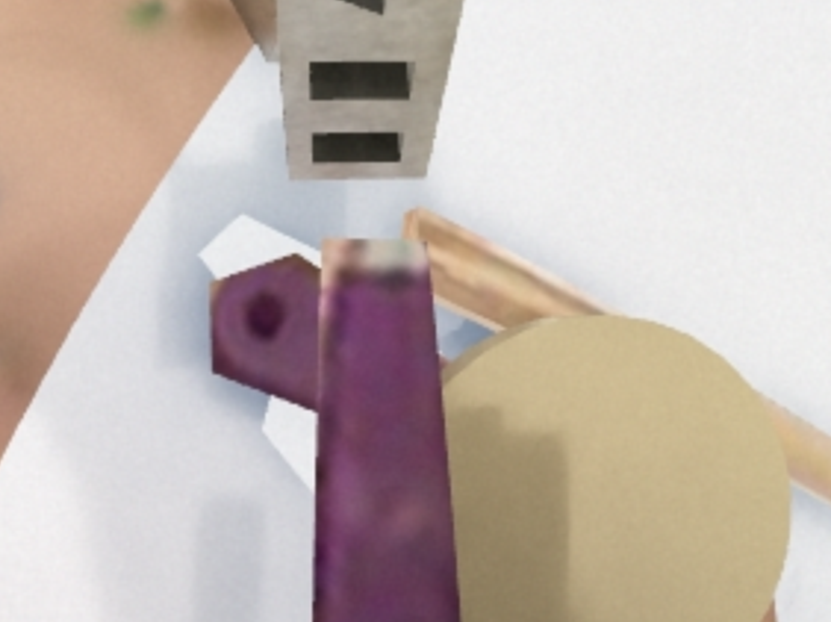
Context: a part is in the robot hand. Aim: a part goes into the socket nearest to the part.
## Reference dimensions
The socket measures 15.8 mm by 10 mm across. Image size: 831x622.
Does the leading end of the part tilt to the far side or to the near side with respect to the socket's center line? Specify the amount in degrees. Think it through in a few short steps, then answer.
If it were straight, the part would be seen about 65° from end-on
It's seen about 61° from end-on
Its rear end leans 65 - 61 = 4° to the near side, so its leading end points to the far side
=> Far side, 4°
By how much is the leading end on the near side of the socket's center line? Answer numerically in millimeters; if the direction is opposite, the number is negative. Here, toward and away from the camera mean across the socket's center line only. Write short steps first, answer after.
Leading end at [374, 252], socket at [361, 80]
Gap along the axis ≈ 30.9 mm
Pushed straight in, it lands at [364, 72]
Its miss has a component of 8.1 px to the near side
Scale that way ≈ 3.86 px/mm
Offset = 8.1 / 3.86 = 2.1 mm
=> 2.1
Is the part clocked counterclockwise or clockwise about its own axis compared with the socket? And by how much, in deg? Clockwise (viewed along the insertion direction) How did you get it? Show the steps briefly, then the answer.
Across its leading end, its midline runs from [323, 254] to [425, 251]
Matched to the socket, that would run from [323, 252] to [425, 252]
So it's rolled about 3° counterclockwise
=> Counterclockwise, 3°
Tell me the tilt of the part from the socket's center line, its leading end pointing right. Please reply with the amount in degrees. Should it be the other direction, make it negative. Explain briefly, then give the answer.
Leading end at [374, 252]
30 mm back along its center line: [381, 468]
If it were straight, that would be at [385, 471]
The difference has a component of 4.5 px left
At about 8.04 px/mm, that's 4.5 / 8.04 = 0.6 mm
Its rear end leans asin(0.6 / 30) = 1° that way, so its leading end points right
=> 1
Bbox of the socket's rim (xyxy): [309, 61, 415, 100]
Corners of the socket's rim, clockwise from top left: [309, 62], [415, 61], [409, 99], [310, 100]
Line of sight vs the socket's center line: 53°
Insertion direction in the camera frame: [-0.04, -0.98, 0.20]
